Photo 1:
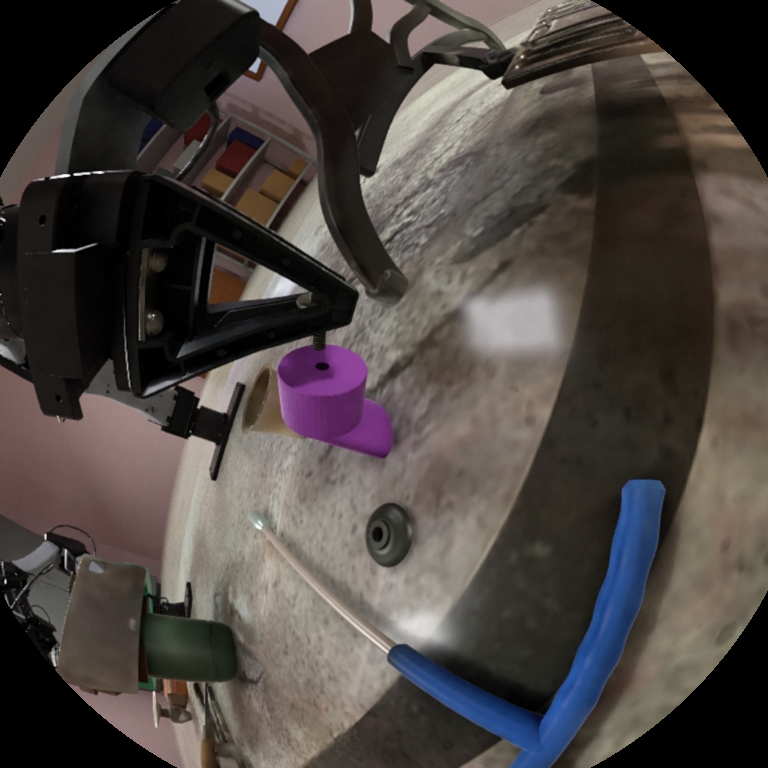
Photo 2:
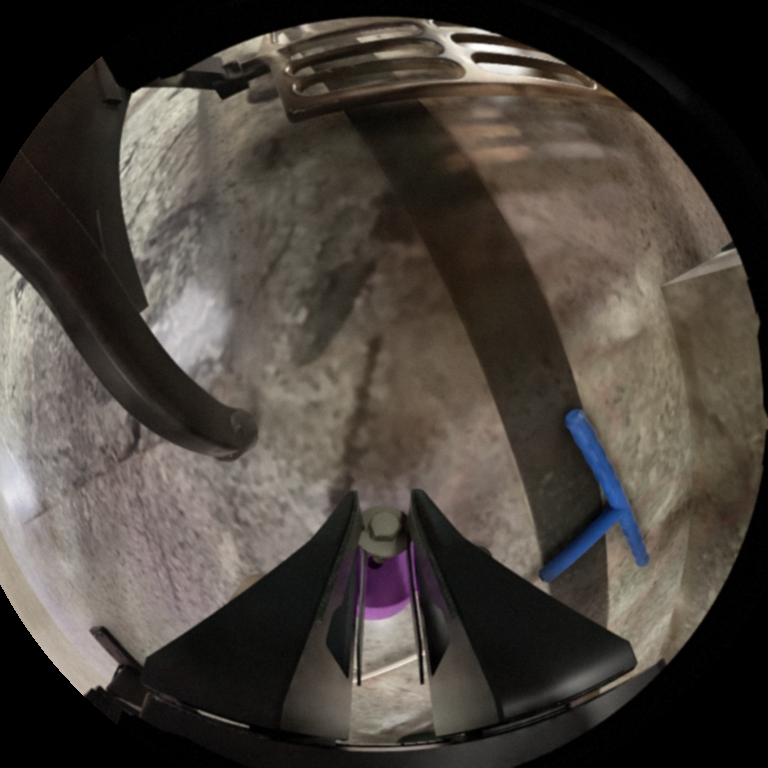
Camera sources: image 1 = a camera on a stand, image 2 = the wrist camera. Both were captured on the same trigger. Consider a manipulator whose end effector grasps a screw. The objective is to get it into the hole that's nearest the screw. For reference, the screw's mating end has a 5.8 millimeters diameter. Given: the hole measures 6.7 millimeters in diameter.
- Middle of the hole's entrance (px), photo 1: (322, 366)
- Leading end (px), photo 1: (318, 348)
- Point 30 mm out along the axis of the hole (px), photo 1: (324, 305)
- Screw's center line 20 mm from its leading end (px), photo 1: (320, 306)
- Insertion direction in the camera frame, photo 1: [-0.13, 0.80, 0.59]
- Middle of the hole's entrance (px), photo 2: (374, 562)
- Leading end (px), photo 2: (379, 557)
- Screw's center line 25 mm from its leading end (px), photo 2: (384, 526)
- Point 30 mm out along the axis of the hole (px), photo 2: (378, 529)
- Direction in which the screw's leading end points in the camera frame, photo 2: [-0.07, 0.84, 0.54]
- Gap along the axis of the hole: 10.3 mm
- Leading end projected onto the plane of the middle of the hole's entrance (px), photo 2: (378, 566)
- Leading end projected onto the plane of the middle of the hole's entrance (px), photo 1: (318, 368)
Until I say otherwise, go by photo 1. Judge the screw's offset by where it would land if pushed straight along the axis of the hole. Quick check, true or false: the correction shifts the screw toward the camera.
False
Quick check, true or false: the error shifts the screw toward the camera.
True
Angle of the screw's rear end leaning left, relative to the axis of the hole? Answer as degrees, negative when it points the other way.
-1.1
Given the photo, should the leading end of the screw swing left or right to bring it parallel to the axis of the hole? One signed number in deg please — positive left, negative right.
-1.1
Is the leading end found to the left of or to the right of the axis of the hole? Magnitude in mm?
Left, 1.7 mm
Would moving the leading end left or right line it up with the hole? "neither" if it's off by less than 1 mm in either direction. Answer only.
Right
